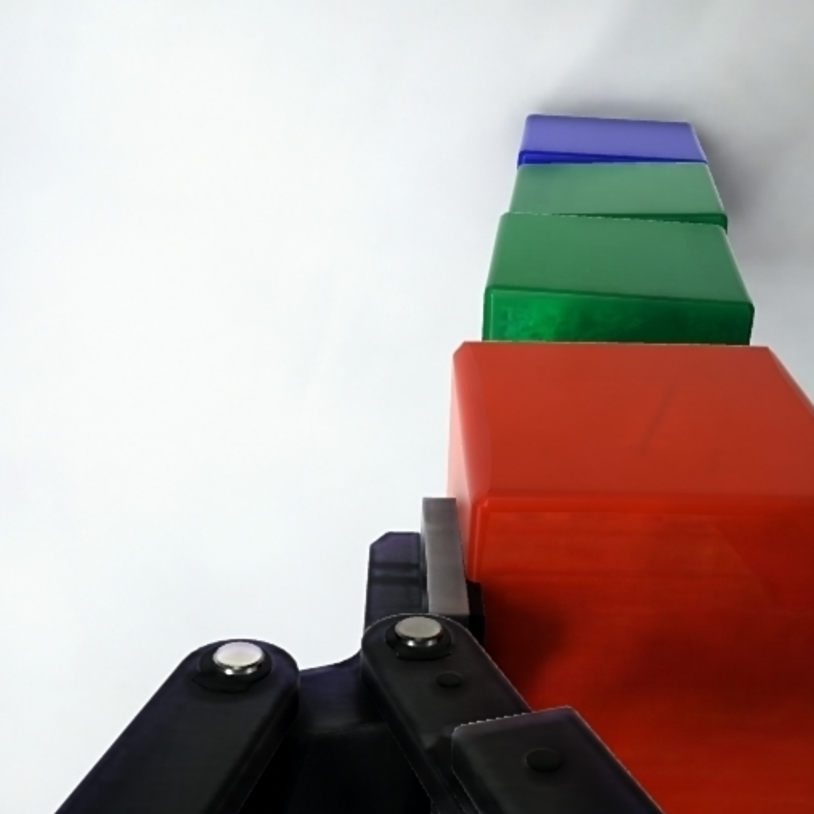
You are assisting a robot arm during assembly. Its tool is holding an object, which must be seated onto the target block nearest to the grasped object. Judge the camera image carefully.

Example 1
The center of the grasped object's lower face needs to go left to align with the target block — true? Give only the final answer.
No
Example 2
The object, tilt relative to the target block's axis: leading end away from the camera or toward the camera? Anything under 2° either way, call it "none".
none
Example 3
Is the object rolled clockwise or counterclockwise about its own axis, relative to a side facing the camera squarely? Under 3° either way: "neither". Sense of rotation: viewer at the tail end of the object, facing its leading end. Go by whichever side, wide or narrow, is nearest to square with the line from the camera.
Clockwise
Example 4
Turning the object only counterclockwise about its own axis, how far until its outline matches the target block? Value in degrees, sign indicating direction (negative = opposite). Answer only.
0
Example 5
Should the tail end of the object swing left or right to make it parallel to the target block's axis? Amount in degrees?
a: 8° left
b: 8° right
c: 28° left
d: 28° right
a
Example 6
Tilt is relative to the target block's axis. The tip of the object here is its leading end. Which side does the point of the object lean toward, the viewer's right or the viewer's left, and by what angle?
The viewer's left, 8°
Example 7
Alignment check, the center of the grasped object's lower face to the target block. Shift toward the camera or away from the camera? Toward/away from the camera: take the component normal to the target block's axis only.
Away
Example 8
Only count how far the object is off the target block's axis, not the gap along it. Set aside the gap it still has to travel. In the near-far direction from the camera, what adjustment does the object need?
Move it farther from the camera.
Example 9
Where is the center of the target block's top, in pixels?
[607, 417]
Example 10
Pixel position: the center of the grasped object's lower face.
[601, 483]
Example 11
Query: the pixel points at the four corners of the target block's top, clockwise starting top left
[485, 286], [757, 304], [720, 540], [473, 518]
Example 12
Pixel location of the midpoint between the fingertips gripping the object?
[621, 553]
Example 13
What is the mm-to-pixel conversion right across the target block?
5.3
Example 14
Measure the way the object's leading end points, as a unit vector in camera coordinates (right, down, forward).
[-0.01, -0.39, 0.92]
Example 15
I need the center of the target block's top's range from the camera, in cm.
22.6 cm
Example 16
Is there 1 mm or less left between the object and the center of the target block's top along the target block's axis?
No
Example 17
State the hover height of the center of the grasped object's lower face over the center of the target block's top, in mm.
35.9 mm
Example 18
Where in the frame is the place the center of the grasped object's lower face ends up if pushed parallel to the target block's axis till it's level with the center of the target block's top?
[597, 390]
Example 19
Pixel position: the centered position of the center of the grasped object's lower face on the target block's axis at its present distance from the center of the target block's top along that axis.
[612, 514]
